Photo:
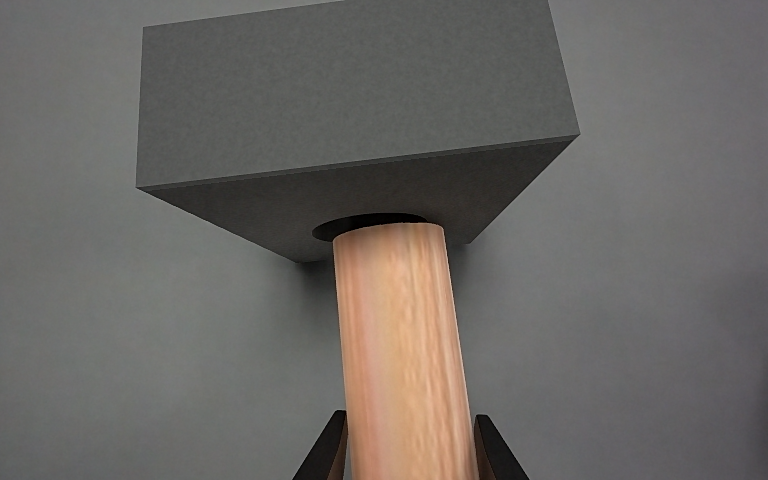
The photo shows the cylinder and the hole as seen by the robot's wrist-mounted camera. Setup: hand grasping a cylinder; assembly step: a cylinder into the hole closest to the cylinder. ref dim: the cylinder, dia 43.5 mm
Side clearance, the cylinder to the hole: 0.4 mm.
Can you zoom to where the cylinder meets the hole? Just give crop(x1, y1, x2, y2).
crop(190, 80, 590, 480)
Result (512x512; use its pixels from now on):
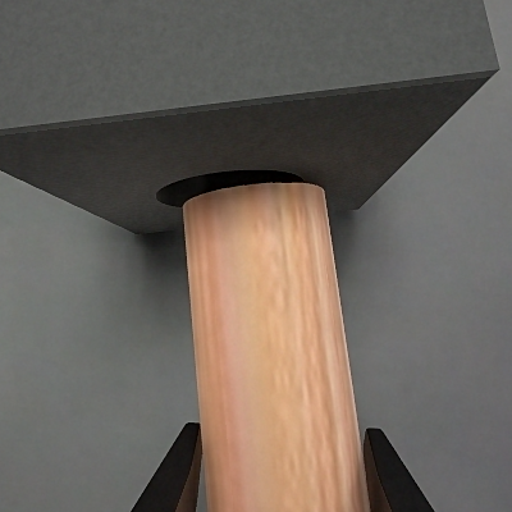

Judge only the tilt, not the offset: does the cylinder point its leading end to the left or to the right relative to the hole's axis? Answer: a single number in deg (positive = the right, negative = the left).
-0.1

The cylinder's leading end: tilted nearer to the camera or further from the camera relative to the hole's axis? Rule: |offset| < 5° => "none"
none

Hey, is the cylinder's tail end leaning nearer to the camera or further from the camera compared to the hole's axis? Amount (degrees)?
Further, 0.9°

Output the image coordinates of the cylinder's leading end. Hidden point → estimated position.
(253, 200)

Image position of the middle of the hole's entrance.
(230, 192)

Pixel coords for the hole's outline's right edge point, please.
(303, 184)

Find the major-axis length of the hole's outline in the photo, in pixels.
148 px

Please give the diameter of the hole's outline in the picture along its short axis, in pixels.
36 px

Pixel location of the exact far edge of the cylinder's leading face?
(253, 212)

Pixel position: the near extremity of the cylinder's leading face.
(253, 183)

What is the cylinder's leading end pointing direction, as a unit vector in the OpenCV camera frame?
[-0.11, -0.98, 0.19]

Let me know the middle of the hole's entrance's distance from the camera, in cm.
13.4 cm

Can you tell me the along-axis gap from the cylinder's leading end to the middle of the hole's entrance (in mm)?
2 mm

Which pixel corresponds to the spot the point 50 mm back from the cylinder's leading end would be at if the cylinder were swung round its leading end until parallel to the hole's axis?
(272, 369)
